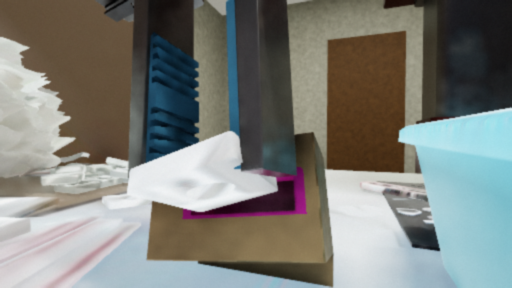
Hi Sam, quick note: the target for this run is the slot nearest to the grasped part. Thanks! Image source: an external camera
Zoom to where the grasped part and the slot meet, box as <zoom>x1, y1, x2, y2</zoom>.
<zoom>140, 30, 360, 250</zoom>
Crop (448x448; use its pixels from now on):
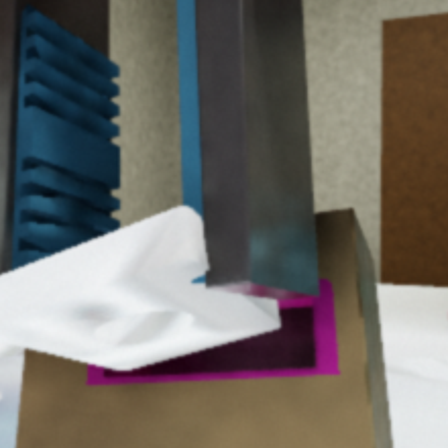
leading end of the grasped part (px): (196, 329)
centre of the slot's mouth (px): (203, 334)
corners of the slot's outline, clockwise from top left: (107, 305), (311, 286), (316, 368), (103, 378)
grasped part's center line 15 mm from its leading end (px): (141, 304)
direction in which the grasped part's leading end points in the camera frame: [0.46, 0.38, 0.80]
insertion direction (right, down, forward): [0.33, 0.29, 0.90]
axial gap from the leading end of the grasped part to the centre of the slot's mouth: 3.0 mm
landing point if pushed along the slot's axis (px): (203, 331)
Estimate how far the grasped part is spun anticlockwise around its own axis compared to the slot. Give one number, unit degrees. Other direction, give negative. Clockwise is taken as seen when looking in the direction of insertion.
9
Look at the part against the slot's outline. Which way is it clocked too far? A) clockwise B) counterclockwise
B
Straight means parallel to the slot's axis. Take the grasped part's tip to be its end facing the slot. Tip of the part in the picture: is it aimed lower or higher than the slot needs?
lower
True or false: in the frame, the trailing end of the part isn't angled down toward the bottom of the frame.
True
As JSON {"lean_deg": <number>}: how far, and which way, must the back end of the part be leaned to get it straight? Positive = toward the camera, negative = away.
{"lean_deg": 10}
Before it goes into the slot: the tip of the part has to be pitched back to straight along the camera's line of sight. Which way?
Away from the lens
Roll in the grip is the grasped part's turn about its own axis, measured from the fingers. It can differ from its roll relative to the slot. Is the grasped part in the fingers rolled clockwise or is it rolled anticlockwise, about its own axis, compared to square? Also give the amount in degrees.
11 degrees anticlockwise
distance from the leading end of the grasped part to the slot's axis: 0.4 mm
